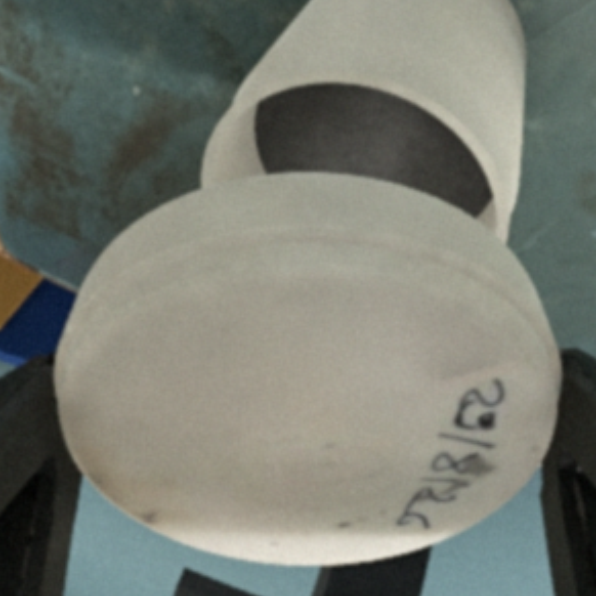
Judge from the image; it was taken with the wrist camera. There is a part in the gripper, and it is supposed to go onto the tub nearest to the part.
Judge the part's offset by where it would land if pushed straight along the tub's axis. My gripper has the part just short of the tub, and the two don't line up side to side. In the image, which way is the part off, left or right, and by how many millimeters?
Right, 2.6 mm
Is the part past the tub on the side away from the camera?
No
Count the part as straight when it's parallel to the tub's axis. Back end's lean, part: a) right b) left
a
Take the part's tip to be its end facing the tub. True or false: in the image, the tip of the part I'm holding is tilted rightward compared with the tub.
False
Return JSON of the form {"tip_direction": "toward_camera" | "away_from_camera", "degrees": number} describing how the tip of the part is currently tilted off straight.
{"tip_direction": "away_from_camera", "degrees": 4}
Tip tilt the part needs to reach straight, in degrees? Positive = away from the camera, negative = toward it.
-4°
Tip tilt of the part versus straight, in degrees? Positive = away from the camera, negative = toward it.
+4°
